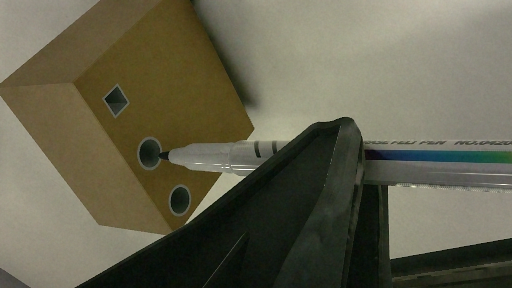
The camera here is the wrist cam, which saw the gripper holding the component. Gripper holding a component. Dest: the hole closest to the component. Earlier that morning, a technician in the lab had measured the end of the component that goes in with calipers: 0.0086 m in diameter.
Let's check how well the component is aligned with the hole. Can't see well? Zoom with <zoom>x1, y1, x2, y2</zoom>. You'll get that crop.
<zoom>130, 90, 250, 210</zoom>
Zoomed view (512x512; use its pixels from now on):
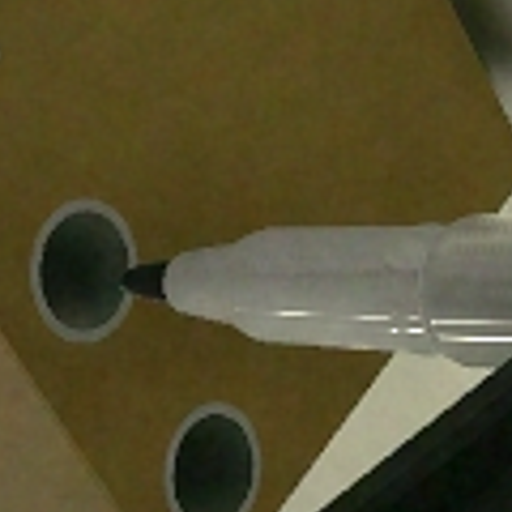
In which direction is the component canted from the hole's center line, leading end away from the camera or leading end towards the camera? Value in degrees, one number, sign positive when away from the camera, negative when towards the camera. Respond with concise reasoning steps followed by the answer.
If it were straight, the component would be seen about 44° from end-on
It's seen about 39° from end-on
Its back end leans 44 - 39 = 5° towards the camera, so its leading end points away from the camera
Final answer: 5
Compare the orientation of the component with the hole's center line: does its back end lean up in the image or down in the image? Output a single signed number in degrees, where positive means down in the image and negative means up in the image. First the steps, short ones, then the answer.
Leading end at (125, 280)
30 mm back along its center line: (406, 288)
If it were straight, that would be at (431, 292)
The difference has a component of 3.0 px up in the image
At about 14.69 px/mm, that's 3.0 / 14.69 = 0.2 mm
Its back end leans asin(0.2 / 30) = 0° that way
Final answer: 0
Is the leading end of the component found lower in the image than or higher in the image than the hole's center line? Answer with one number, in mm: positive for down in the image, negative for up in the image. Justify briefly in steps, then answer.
Leading end at (125, 280), hole at (85, 270)
Gap along the axis ≈ 4.2 mm
Pushed straight in, it lands at (87, 278)
Its miss has a component of 8.0 px down in the image
Scale that way ≈ 13.09 px/mm
Offset = 8.0 / 13.09 = 0.6 mm
Final answer: 0.6
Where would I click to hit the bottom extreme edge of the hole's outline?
(82, 331)
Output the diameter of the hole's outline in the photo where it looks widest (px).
121
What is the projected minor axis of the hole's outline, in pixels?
90
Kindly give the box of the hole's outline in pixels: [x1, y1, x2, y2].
[39, 210, 129, 330]
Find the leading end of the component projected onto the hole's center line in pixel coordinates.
(123, 272)
